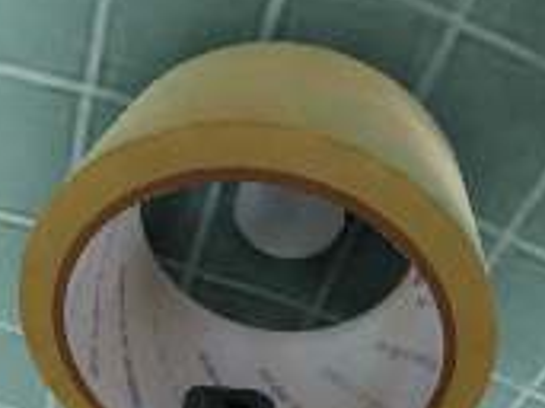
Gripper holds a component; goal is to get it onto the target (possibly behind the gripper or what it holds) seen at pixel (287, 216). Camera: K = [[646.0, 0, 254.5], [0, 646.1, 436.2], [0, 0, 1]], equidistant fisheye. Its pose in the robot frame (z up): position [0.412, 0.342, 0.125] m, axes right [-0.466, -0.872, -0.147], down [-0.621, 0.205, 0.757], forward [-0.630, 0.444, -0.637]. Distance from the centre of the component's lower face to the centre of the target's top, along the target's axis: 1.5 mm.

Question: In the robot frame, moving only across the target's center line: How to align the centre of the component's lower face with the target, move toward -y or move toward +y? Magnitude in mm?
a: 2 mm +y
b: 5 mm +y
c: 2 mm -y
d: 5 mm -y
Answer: c

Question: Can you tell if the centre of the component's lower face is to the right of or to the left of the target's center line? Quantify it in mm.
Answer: 2 mm left

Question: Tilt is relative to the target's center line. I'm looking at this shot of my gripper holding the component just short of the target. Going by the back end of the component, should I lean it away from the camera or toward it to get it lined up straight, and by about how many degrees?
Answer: Away from the camera, 2°

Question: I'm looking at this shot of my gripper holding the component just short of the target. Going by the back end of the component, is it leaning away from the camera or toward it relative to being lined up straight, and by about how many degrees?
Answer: Toward the camera, 2°

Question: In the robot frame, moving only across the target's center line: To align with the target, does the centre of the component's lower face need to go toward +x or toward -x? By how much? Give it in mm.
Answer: 1 mm -x

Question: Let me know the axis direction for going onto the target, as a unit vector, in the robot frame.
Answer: [0.00, 0.00, -1.00]

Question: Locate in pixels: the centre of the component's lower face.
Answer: [278, 220]

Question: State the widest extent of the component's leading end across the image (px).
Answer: 365

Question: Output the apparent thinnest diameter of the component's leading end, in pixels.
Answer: 313

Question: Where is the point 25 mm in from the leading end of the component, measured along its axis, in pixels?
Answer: [266, 273]

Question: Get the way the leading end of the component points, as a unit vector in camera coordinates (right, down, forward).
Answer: [0.14, -0.74, 0.66]

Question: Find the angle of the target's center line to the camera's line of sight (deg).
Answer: 31

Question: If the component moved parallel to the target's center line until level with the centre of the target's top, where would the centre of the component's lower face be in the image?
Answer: [279, 217]
